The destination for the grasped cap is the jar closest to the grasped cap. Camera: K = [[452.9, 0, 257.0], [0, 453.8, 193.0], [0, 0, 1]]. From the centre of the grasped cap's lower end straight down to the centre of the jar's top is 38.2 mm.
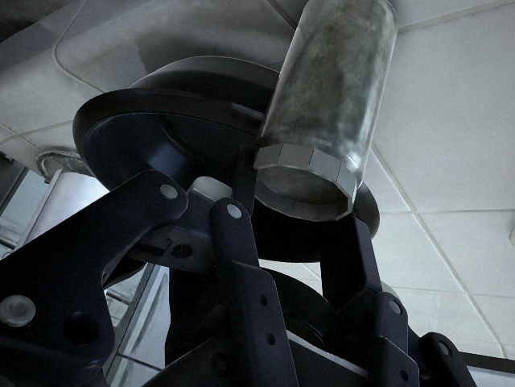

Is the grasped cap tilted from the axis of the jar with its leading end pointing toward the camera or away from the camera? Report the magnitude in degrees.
away, 11.7 deg

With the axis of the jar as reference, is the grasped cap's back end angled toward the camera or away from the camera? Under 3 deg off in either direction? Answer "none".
toward

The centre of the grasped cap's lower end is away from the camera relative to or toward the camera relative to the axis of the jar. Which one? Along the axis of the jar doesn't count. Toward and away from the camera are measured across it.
away
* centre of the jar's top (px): [297, 195]
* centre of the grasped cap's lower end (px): [266, 303]
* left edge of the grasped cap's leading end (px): [199, 281]
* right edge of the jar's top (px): [351, 211]
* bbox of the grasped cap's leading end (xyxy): [200, 263, 336, 336]
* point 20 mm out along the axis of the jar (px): [282, 247]
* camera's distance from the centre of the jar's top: 15.7 cm
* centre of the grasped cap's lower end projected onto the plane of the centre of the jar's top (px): [296, 199]
